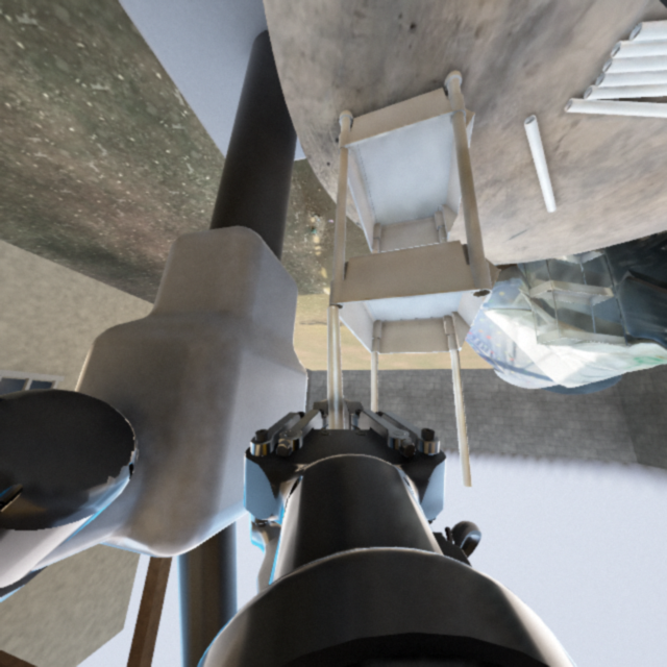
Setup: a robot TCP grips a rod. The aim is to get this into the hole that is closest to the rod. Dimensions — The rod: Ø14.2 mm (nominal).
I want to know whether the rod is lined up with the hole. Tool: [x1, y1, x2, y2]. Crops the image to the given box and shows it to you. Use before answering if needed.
[270, 270, 380, 380]
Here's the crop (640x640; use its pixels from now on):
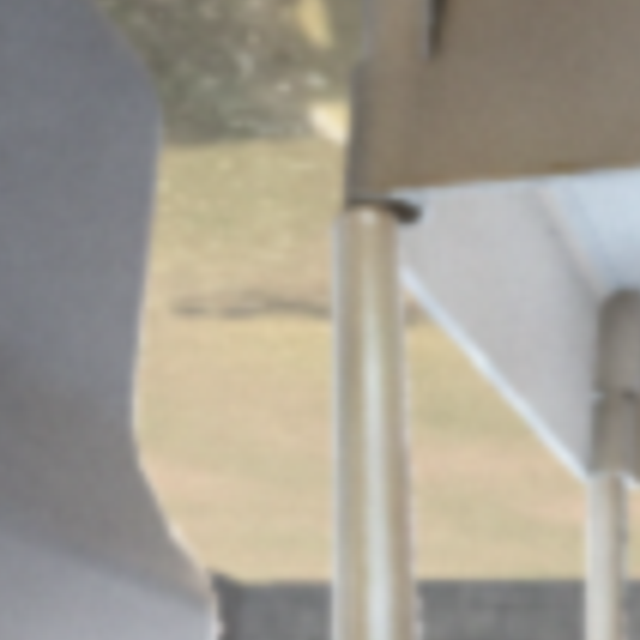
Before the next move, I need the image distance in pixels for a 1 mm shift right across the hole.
4.8
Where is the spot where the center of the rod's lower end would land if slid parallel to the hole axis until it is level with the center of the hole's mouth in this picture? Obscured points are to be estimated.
[366, 210]
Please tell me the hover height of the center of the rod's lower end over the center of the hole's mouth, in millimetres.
3.8
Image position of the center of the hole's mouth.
[386, 212]
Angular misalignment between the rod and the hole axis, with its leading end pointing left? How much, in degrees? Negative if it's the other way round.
4
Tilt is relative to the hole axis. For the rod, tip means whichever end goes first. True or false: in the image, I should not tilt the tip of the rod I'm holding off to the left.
True
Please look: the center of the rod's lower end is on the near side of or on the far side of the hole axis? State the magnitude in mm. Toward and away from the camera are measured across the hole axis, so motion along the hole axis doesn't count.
Can't tell exactly from this view: somewhere between 10.0 mm to the near side and 4.0 mm to the far side. A closer look or another angle would help.
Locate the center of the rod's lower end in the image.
[365, 228]
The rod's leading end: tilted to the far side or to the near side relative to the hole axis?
Far side
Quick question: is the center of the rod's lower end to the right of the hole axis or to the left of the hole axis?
Left
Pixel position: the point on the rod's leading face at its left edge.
[331, 227]
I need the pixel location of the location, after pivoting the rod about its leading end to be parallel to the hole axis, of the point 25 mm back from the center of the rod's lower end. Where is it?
[359, 343]
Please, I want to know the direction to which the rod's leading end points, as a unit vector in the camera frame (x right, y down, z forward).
[-0.02, -0.80, 0.60]
